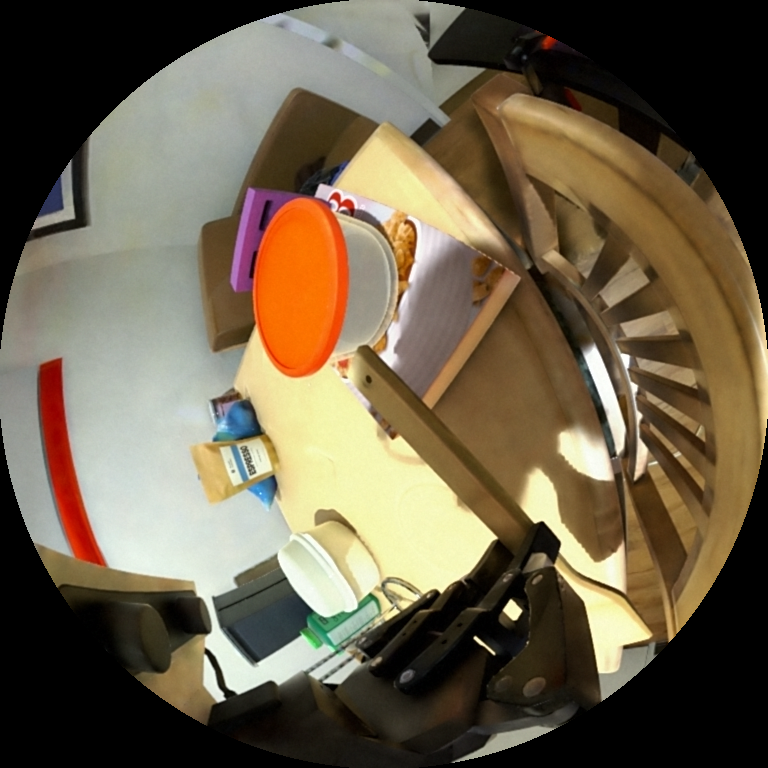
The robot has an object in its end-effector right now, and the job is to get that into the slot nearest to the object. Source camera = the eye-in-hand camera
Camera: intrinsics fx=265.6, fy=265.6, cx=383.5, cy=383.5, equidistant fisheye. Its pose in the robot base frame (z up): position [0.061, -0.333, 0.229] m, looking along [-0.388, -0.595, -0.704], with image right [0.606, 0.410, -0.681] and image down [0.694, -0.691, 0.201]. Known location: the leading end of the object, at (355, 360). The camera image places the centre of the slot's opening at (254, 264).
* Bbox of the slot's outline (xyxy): [248, 250, 261, 278]
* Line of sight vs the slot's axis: 30°
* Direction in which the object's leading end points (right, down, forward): [-0.63, -0.69, 0.36]
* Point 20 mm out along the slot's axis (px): (259, 272)
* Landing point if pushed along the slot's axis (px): (263, 251)

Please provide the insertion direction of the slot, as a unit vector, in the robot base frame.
[-1.00, 0.00, 0.00]

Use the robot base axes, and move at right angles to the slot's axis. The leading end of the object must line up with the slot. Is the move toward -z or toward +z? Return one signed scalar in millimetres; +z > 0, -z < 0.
6.2

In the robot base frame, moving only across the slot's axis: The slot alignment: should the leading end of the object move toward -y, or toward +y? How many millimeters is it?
17.0 mm -y

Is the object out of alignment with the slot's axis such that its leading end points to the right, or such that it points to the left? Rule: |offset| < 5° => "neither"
neither

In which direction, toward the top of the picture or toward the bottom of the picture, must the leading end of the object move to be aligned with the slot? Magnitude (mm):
11.4 mm down
